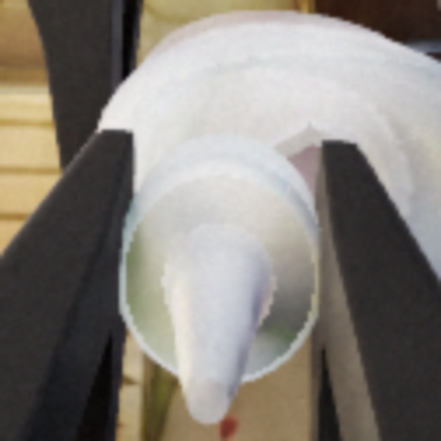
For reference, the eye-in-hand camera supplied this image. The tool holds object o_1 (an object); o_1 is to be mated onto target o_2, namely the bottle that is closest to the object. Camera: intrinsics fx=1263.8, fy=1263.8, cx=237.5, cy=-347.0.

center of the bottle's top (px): (316, 201)
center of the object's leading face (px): (223, 236)
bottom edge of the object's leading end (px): (222, 341)
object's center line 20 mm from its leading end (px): (216, 313)
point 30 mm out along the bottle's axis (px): (343, 279)
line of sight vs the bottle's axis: 9.4 degrees
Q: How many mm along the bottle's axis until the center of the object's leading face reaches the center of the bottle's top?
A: Unclear from nearly end-on: about 0 to 11 mm. A side view would settle it.
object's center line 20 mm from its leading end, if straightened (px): (218, 292)
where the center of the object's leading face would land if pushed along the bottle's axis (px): (223, 227)
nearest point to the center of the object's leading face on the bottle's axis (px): (319, 209)
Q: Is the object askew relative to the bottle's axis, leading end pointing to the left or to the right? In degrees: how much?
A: 0.5 degrees right
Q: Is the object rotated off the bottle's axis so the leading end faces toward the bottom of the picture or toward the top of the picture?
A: up
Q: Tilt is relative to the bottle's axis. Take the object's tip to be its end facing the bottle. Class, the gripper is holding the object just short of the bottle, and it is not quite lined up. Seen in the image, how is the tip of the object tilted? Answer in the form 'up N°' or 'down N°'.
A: up 3.8°
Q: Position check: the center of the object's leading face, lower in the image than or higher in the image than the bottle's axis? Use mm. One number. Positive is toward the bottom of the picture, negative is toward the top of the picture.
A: 2.1
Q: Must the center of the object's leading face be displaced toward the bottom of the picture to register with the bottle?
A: no
